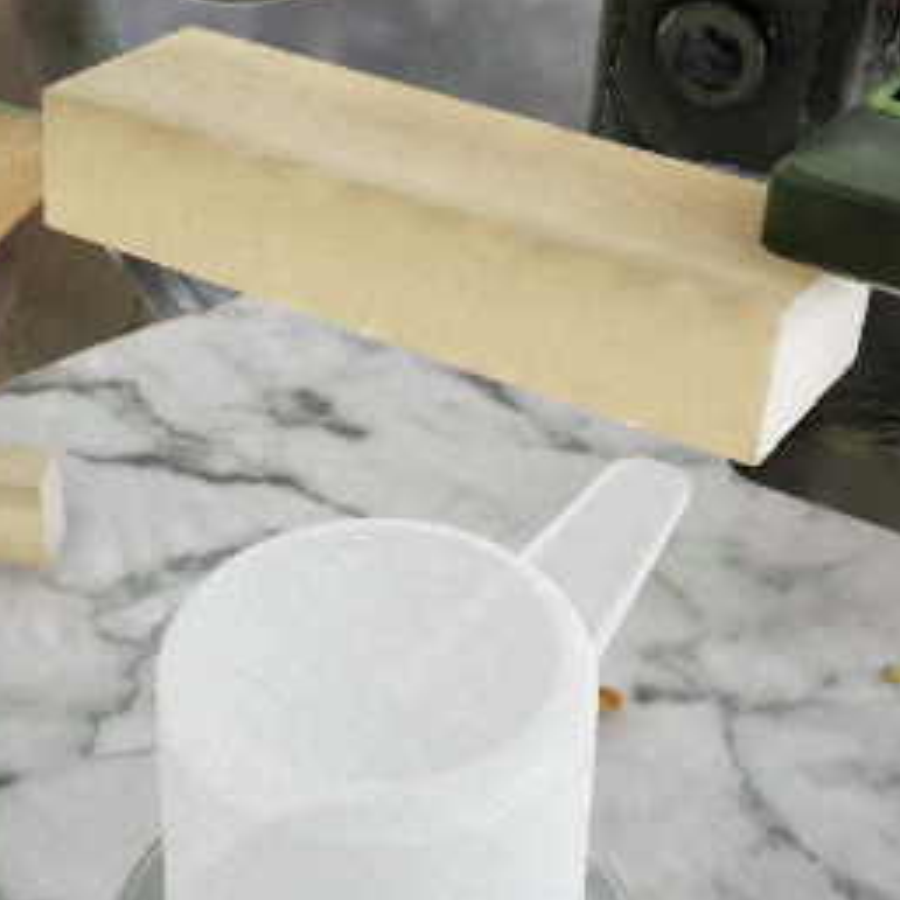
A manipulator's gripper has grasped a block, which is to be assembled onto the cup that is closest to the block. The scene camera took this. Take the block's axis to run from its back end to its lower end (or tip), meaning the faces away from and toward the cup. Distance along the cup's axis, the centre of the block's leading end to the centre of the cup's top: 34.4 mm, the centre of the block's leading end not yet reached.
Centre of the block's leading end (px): [433, 291]
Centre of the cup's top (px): [375, 645]
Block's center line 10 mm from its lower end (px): [443, 193]
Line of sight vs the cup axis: 46°
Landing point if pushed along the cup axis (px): [425, 563]
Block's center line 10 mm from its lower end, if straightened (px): [436, 200]
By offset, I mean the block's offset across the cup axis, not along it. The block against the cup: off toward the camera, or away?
away
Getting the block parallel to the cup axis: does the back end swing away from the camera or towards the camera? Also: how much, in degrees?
Towards, 8°
